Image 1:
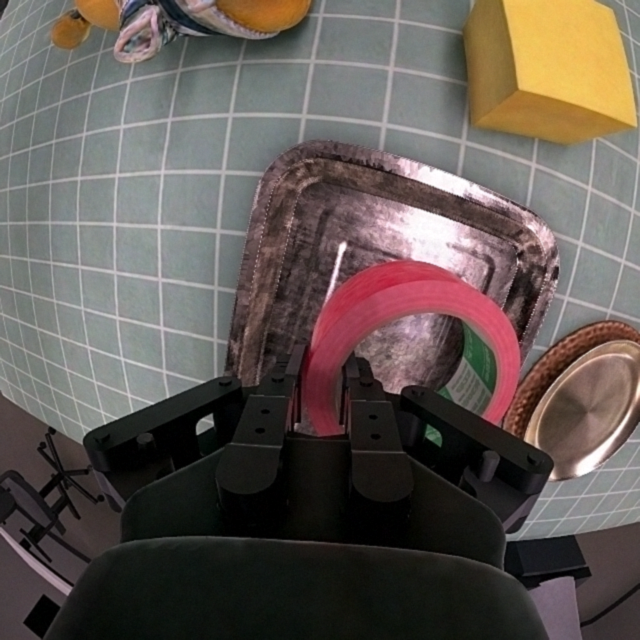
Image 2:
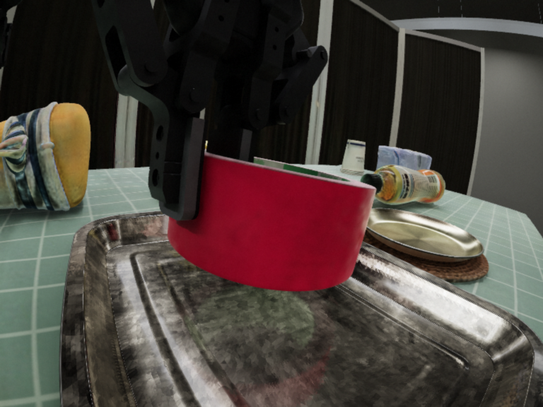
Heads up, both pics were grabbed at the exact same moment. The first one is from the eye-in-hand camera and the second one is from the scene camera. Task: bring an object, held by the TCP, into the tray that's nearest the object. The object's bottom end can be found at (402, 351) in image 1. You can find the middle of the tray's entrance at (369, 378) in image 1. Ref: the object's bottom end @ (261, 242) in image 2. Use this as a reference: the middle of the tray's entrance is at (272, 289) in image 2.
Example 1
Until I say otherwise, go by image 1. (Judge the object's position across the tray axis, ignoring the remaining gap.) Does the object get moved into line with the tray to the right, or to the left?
left

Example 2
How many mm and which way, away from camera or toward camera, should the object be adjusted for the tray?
21.6 mm away from the camera.

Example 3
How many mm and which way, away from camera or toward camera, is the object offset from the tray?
21.6 mm toward the camera.

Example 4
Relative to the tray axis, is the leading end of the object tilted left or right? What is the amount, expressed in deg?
Left, 6°

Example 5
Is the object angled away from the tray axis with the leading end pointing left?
Yes

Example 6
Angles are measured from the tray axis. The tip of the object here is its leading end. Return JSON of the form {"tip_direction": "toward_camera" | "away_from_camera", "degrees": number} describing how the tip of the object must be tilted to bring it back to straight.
{"tip_direction": "away_from_camera", "degrees": 2}

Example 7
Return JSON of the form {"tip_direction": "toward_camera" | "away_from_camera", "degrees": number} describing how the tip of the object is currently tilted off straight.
{"tip_direction": "toward_camera", "degrees": 2}
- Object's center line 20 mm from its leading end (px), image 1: (409, 368)
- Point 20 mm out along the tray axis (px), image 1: (368, 395)
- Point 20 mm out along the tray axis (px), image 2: (277, 251)
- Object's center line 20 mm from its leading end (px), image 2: (269, 207)
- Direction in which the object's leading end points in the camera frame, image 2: [-0.20, 0.96, 0.19]
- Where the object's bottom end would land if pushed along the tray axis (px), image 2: (259, 260)
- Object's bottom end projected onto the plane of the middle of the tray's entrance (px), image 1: (400, 343)
